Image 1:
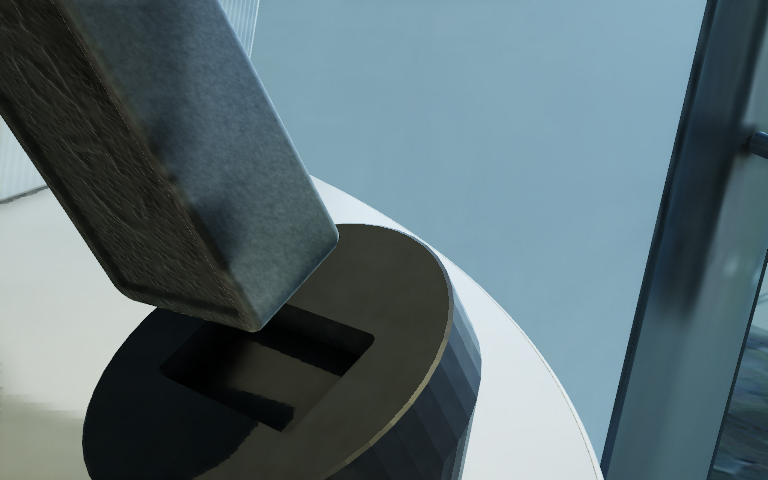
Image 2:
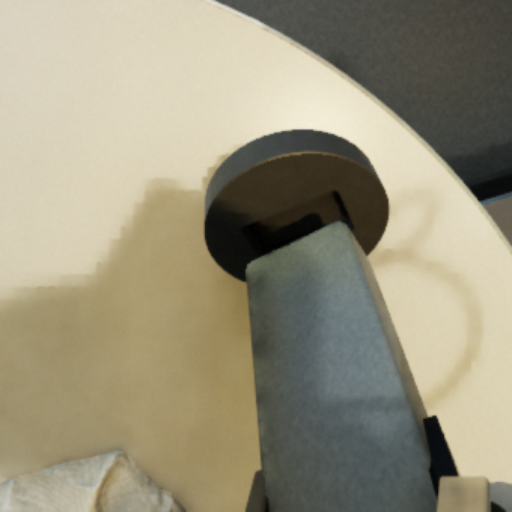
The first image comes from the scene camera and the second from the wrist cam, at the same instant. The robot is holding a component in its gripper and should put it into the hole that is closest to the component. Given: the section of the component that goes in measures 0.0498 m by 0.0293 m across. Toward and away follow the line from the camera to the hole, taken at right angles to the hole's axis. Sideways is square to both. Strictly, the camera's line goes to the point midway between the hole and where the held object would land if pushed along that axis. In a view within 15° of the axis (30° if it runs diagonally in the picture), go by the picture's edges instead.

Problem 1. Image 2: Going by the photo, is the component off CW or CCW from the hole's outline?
It's off 5° CCW.
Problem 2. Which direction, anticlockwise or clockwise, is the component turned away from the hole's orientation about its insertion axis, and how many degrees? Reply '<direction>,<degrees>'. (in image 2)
anticlockwise,5
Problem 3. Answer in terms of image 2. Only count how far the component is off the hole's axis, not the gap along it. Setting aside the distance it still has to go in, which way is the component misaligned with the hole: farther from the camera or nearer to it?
Nearer
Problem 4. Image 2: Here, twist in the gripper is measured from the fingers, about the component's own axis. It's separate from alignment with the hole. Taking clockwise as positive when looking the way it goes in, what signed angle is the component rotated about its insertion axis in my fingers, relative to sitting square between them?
-6°
